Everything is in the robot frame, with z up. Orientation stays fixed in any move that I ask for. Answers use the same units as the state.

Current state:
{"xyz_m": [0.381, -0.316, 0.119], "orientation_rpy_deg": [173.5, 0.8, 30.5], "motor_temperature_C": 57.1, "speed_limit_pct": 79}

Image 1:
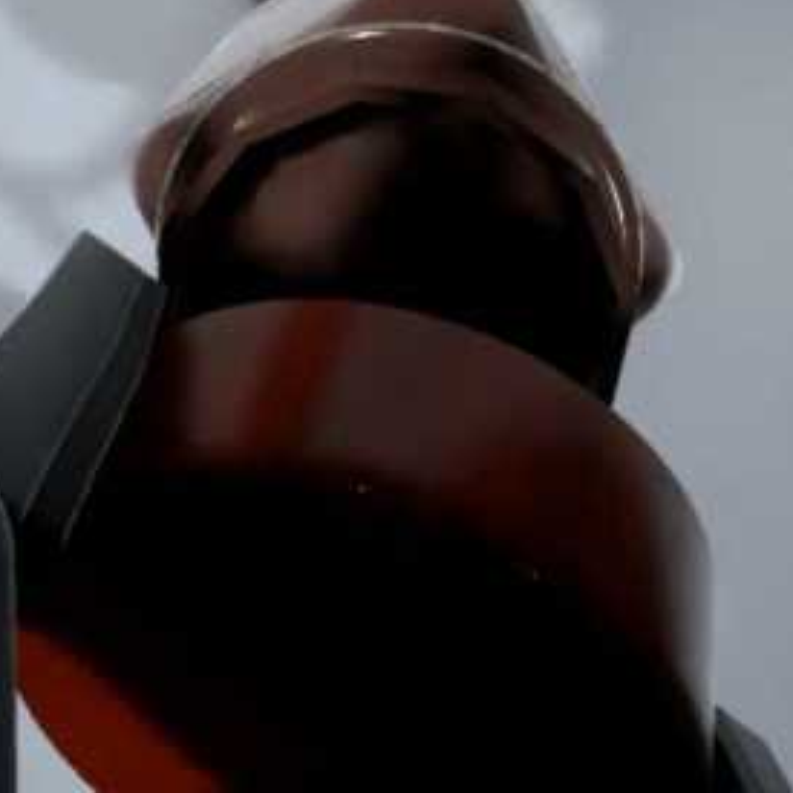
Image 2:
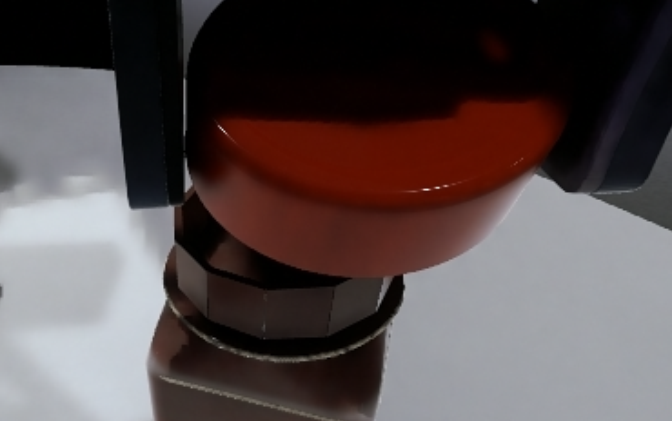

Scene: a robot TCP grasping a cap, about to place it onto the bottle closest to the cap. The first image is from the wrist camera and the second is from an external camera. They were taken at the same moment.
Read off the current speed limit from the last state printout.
79%

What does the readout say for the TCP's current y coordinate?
-0.316
